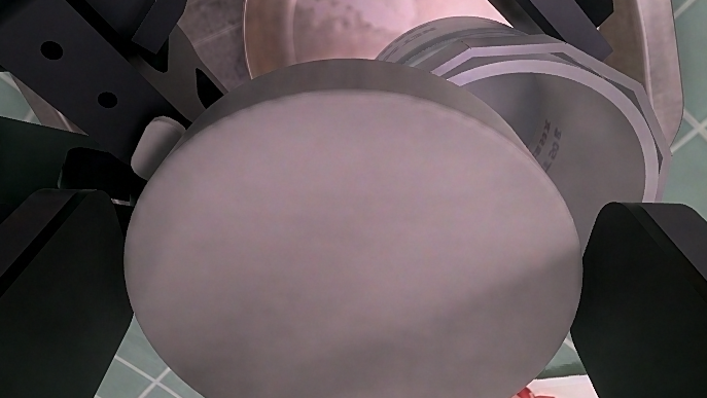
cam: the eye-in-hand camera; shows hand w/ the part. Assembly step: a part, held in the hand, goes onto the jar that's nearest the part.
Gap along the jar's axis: 13 mm
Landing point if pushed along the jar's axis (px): (336, 194)

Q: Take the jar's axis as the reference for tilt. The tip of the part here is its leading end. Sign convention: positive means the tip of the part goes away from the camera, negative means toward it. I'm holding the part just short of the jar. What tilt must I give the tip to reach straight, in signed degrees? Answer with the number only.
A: 4

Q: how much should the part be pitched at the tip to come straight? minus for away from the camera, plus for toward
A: -4°

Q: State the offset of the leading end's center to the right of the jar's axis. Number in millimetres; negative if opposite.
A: -25
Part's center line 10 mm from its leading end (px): (330, 289)
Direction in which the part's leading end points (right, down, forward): [0.07, -0.45, 0.89]

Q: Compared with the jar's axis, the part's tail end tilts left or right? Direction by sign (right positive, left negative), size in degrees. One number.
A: -1

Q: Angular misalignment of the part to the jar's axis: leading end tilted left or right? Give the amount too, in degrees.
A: Right, 1 degree

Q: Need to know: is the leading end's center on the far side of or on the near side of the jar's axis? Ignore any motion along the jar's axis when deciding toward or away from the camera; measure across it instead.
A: Near side

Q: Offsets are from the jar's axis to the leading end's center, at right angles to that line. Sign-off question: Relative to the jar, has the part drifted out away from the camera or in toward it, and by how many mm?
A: In toward the camera, 9 mm
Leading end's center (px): (333, 238)
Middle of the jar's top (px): (505, 203)
